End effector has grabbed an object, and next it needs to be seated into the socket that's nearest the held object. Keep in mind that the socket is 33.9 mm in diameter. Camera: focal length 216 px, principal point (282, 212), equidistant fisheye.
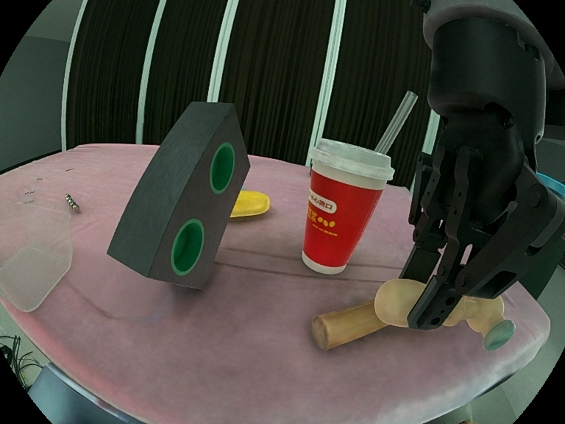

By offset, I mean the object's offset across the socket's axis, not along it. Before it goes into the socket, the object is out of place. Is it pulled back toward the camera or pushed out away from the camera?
Pushed out
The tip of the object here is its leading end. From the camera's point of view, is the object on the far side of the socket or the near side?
The far side
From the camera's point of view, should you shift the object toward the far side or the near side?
The near side
